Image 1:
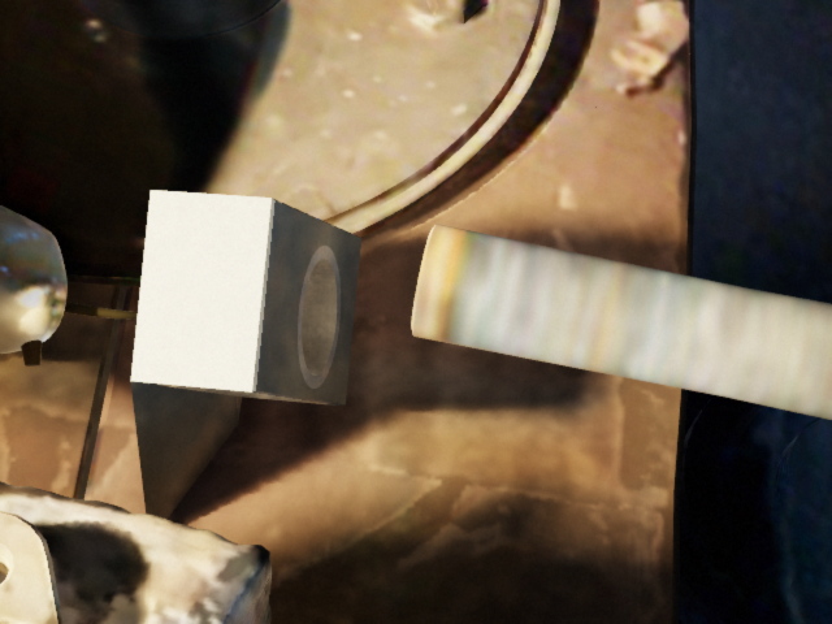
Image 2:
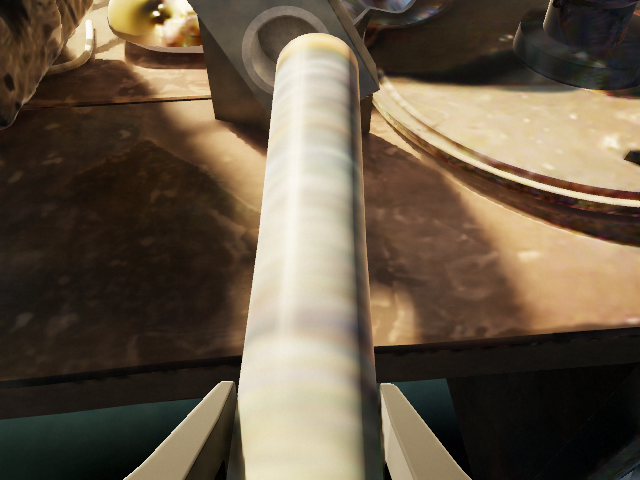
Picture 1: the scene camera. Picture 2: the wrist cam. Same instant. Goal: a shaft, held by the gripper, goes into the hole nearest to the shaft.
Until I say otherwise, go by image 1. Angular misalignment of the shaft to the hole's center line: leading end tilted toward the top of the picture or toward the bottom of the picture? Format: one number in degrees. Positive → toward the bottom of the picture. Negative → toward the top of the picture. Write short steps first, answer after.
Leading end at [421, 279]
50 mm back along its center line: [622, 319]
If it were straight, that would be at [624, 294]
The difference has a component of 25.1 px toward the bottom of the picture
At about 4.15 px/mm, that's 25.1 / 4.15 = 6.0 mm
Its back end leans asin(6.0 / 50) = 7° that way, so its leading end points toward the top of the picture
Answer: -7

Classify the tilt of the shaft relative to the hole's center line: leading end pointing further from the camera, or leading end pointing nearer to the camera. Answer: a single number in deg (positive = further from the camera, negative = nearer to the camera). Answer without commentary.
-10

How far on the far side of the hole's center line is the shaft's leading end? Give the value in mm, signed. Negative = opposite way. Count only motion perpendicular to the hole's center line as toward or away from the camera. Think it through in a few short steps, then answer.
Image 1: leading end at [421, 279], hole at [319, 317]
Image 2: leading end at [317, 69], hole at [287, 54]
Let g be the gap along the axis, d the offset away from image 1's camera, and s the offset downward in image 1
s ≈ -11.2 mm
In image 1 it looks 24.0 mm out along the axis: 0.96 g + 0.29 d = 24.0
In image 2 it looks 10.9 mm across the axis (right is positive): 0.76 d - 0.65 s = 10.9
Solving: g = 23.6 mm, d = 4.8 mm
Answer: 4.8
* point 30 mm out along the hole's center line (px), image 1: [438, 326]
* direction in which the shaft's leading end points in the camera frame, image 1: [-0.98, -0.20, 0.07]
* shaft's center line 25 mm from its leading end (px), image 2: [316, 114]
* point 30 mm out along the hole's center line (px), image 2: [281, 83]
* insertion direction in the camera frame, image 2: [0.02, -0.60, 0.80]
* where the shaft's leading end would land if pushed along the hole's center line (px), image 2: [319, 47]
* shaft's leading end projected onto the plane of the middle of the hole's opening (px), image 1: [329, 272]

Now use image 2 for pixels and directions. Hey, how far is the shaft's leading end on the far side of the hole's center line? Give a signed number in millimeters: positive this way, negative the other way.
-4.4

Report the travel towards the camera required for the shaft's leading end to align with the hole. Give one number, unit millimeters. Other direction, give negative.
-4.4
